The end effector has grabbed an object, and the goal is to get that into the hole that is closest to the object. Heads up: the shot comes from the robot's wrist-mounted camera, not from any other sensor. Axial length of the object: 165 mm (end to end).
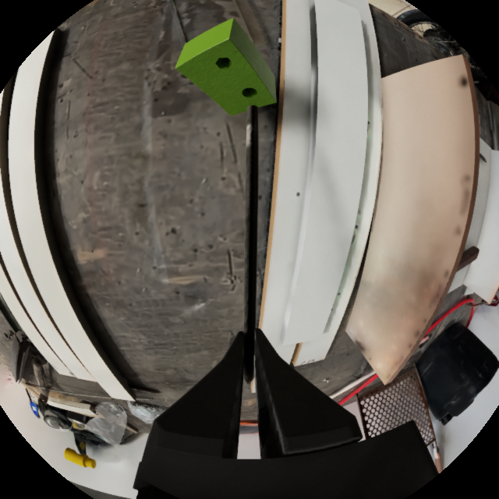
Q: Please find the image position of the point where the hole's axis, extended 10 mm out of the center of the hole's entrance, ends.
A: [249, 102]
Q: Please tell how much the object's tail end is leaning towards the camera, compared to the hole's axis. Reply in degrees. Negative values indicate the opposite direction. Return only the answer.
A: -1.9
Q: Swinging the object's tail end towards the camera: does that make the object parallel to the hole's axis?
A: yes
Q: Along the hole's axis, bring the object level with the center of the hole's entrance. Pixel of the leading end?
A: [253, 86]
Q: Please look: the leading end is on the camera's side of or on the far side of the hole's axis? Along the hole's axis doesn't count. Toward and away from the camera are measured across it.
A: camera's side
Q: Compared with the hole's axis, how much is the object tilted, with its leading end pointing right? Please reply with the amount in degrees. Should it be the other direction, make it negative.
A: -0.5
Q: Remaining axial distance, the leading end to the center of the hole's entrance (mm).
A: 21 mm
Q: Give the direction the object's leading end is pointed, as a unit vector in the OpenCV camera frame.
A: [0.01, -1.00, -0.01]
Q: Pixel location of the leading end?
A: [252, 108]
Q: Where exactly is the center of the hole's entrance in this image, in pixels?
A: [249, 92]
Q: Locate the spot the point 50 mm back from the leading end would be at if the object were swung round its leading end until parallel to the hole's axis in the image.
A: [251, 181]
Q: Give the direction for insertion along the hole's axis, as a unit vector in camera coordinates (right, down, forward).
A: [0.02, -1.00, 0.03]
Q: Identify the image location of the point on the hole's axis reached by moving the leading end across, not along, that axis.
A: [248, 114]
